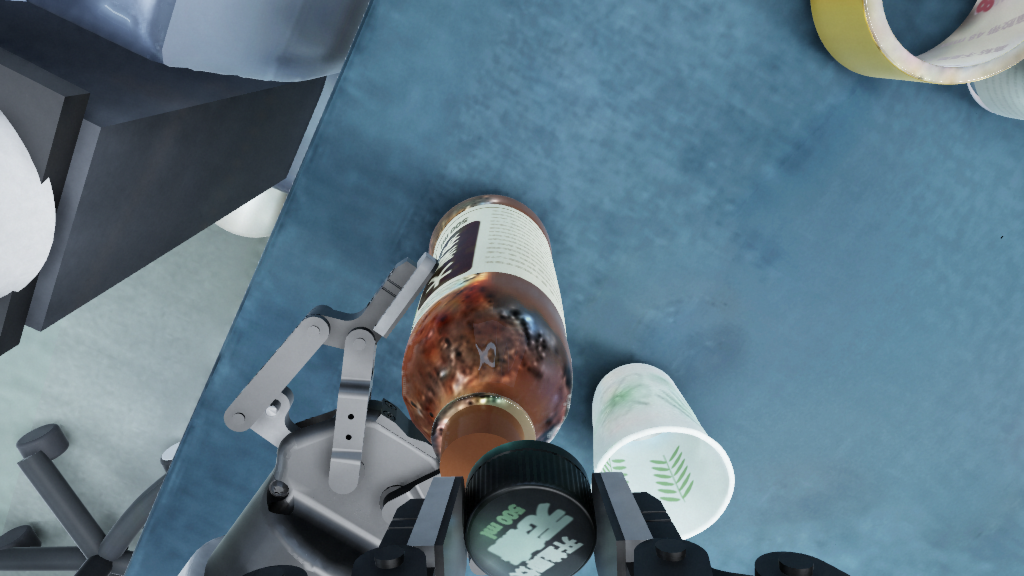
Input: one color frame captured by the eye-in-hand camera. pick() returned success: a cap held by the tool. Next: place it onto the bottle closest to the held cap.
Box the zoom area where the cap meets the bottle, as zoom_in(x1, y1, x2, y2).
zoom_in(400, 280, 690, 570)
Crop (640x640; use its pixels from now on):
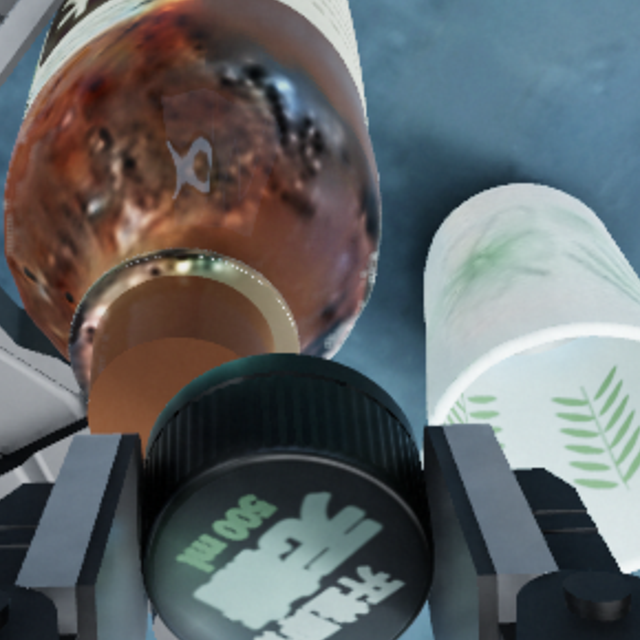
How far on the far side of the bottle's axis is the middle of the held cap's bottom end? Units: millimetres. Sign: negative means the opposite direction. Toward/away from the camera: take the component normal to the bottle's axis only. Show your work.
Leading end at [282, 467], bottle at [180, 417]
Gap along the axis ≈ 26.8 mm
Pushed straight on, it lands at [281, 328]
Its miss has a component of 93.2 px nearer to the camera
Scale that way ≈ 6.34 px/mm
Offset = 93.2 / 6.34 = 14.7 mm
Answer: -14.7
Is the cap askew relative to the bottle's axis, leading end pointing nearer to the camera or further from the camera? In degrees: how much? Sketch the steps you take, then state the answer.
Leading end at [282, 467]
10 mm back along its center line: [283, 529]
If it were straight, that would be at [282, 530]
The difference has a component of 0.9 px nearer to the camera
At about 7.52 px/mm, that's 0.9 / 7.52 = 0.1 mm
Its back end leans asin(0.1 / 10) = 1° that way, so its leading end points further from the camera
Answer: 1° further
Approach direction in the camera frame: [0.02, -0.37, 0.93]
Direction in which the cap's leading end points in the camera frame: [0.01, -0.36, 0.93]
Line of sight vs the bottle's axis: 38°
